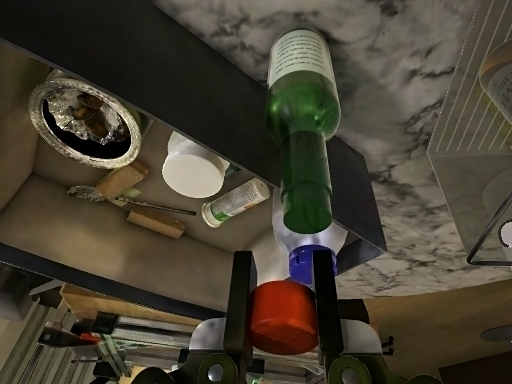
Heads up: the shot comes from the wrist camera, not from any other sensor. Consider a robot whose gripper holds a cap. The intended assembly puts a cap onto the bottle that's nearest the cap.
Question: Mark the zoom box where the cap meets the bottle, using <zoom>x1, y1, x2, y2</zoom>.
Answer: <zoom>170, 174, 380, 384</zoom>
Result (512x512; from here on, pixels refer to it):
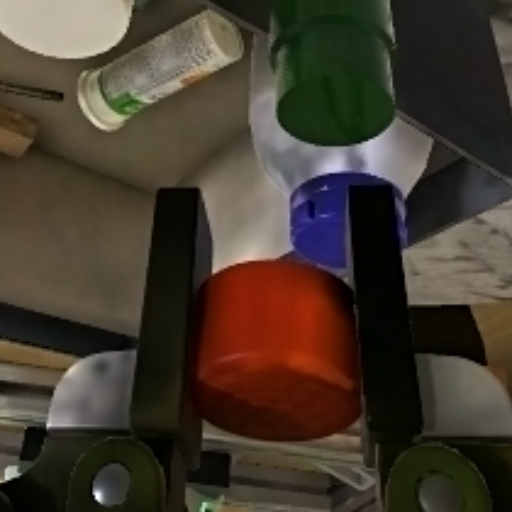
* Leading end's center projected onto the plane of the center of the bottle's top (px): [278, 106]
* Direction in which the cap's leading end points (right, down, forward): [0.08, -0.64, 0.77]
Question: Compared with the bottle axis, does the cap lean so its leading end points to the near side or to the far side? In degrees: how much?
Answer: 8° to the far side
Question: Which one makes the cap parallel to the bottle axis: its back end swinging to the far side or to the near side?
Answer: Far side
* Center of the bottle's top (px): [335, 113]
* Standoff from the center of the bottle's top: 39.5 mm
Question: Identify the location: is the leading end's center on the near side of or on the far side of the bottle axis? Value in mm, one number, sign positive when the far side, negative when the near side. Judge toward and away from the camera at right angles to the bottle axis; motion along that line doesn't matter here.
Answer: -2.4
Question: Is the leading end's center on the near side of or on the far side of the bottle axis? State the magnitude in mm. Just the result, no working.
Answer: 2.4 mm to the near side
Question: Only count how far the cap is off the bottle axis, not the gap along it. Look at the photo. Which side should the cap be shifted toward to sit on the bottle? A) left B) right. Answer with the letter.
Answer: B
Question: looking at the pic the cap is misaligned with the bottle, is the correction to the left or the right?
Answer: to the right
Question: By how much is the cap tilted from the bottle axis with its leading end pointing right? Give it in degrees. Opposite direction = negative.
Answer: 0
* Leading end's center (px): [276, 307]
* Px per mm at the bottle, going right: 5.3
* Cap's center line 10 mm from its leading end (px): [275, 369]
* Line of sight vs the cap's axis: 59°
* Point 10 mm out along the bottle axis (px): [337, 157]
